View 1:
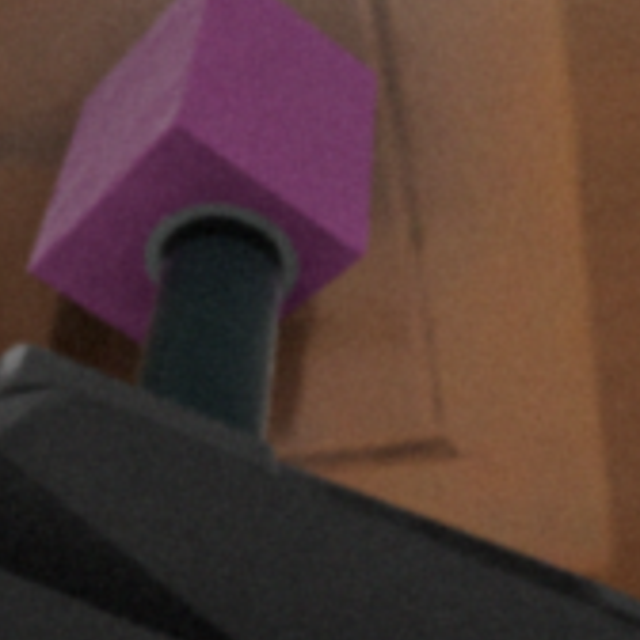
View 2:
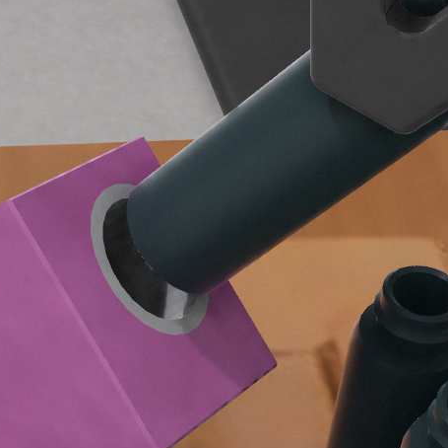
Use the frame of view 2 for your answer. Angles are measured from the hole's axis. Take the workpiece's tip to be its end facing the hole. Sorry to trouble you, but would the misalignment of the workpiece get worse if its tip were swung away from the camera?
Yes
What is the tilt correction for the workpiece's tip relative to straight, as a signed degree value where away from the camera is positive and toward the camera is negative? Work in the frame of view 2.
-2°
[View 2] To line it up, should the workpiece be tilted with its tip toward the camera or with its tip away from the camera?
Tilt it 2° with its tip toward the camera.
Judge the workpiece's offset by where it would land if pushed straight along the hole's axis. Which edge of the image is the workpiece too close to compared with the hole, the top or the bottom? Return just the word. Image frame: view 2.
top
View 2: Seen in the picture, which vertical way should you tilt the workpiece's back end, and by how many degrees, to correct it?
Down, 5°
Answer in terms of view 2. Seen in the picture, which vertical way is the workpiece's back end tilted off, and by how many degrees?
Up, 5°
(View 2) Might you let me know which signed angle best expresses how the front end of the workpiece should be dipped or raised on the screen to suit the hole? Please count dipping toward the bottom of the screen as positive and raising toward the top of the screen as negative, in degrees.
-5°
